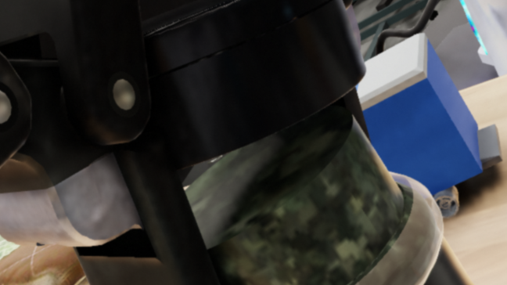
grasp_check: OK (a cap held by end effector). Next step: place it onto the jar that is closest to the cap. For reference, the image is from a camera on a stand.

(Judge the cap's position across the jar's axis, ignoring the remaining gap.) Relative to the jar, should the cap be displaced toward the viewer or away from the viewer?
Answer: Toward the viewer

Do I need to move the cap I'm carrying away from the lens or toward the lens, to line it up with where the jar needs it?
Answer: I need to move it toward the lens.

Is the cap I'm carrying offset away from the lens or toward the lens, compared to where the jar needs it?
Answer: It's offset away from the lens.

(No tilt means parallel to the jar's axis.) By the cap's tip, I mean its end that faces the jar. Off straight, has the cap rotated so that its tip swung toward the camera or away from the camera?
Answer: Toward the camera

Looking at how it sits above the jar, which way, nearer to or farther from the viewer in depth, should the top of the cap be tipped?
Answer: Toward the viewer

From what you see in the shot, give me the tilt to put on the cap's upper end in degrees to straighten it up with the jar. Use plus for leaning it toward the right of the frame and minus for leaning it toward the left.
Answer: -13°

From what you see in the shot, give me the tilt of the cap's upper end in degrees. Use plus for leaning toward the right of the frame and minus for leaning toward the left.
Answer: 13°

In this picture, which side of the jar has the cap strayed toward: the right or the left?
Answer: It has strayed toward the right.

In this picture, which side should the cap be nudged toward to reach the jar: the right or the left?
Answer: It should be nudged toward the left.

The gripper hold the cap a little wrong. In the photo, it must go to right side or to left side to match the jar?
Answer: Left side
